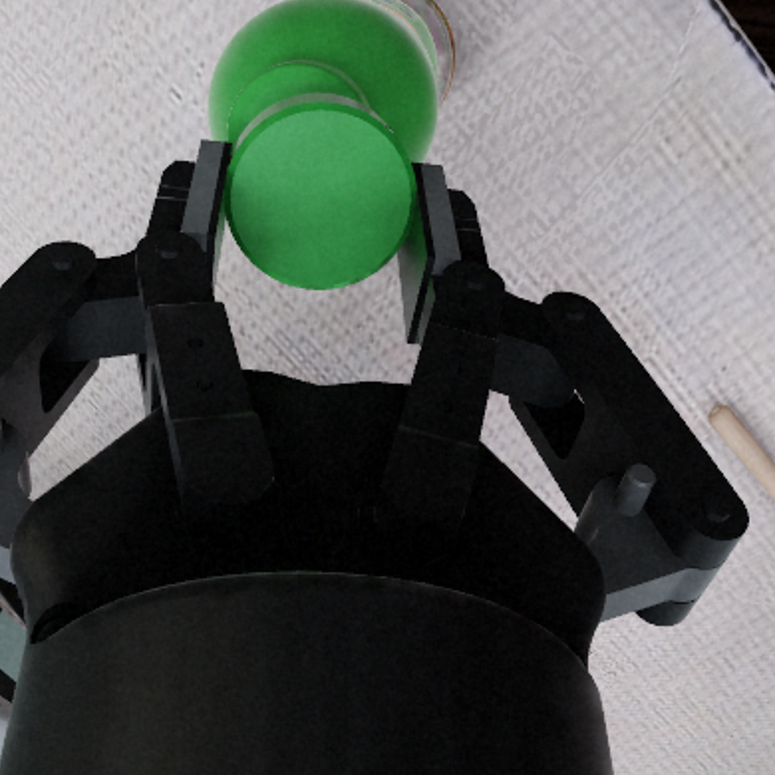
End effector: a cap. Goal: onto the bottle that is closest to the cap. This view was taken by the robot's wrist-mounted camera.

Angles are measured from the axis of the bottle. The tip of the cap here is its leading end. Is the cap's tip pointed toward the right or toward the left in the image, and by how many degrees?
Toward the left, 9°

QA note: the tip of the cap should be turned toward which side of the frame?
Right

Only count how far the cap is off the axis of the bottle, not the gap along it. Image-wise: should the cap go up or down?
Up

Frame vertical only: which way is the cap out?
Toward the bottom

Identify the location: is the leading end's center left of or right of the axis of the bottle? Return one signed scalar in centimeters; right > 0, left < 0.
0.61

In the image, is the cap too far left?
No

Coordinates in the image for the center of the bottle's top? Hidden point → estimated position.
(296, 137)

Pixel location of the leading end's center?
(317, 181)

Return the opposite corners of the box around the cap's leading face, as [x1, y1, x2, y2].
[228, 93, 406, 267]

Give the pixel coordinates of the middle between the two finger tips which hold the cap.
(316, 200)

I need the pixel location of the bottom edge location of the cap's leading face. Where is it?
(317, 268)

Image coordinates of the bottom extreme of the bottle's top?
(296, 207)

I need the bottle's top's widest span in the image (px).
144 px

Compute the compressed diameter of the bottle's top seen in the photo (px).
138 px

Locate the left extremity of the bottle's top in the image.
(225, 135)

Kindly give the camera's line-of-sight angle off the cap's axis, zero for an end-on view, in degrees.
12°

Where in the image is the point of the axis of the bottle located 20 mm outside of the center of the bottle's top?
(283, 152)

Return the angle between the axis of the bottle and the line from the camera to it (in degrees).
12°

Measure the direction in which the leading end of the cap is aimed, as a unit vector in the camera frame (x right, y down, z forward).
[-0.02, -0.28, 0.96]

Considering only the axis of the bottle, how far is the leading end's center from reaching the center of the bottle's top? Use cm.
Unclear when looking along the axis: probably 0.10 to 2.50 cm. A look from the side would help.

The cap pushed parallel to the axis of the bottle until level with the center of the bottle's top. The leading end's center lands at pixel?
(322, 173)

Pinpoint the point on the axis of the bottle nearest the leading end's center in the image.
(290, 144)

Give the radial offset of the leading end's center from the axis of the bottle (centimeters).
1.03 cm
